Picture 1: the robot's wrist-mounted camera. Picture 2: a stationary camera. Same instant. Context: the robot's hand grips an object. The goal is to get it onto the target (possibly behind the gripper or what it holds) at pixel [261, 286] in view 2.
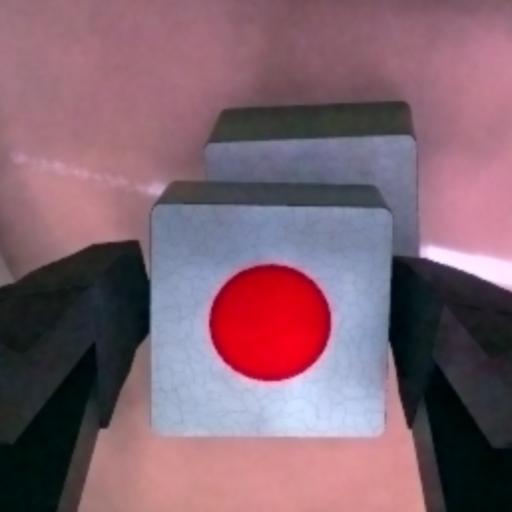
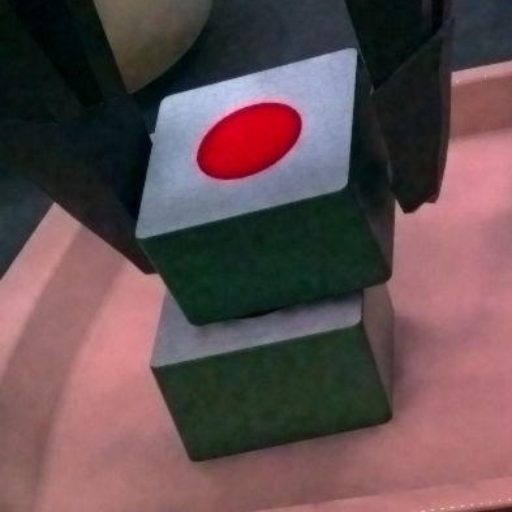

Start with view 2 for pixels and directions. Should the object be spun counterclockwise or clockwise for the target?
Counterclockwise
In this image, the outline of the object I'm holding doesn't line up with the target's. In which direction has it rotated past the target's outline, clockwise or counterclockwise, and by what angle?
Clockwise, 5°.
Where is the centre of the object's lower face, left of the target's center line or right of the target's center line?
right
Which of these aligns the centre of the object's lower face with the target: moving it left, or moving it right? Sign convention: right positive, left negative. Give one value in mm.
-9.0
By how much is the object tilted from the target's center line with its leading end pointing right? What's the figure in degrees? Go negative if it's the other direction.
7
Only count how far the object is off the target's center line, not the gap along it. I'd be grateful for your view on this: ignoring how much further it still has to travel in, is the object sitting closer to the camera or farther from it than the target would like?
farther
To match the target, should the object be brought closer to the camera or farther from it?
Closer
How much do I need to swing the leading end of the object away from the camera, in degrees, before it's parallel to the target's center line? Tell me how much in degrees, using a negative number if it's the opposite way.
-10
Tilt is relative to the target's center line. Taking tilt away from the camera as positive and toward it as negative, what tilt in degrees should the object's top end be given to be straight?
+10°
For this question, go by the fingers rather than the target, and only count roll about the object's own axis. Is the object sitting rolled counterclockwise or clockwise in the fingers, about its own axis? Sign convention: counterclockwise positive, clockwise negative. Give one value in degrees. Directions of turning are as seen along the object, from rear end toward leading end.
0
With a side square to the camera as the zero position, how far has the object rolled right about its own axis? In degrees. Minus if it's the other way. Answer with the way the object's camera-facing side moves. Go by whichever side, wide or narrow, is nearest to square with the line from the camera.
-22
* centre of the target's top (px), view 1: (314, 238)
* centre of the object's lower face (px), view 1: (271, 286)
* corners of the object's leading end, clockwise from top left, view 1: (165, 179), (380, 183), (372, 388), (165, 386)
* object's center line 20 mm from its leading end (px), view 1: (270, 321)
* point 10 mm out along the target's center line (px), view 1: (312, 262)
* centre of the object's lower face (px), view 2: (297, 232)
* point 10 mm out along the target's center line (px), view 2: (243, 236)
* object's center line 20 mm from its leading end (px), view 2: (251, 145)
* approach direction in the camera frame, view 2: [0.21, 0.76, 0.61]
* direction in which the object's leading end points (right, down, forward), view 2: [0.29, 0.61, 0.74]
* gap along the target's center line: 5.1 mm
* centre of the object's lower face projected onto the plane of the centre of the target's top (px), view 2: (305, 257)
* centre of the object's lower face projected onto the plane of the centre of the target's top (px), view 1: (274, 273)
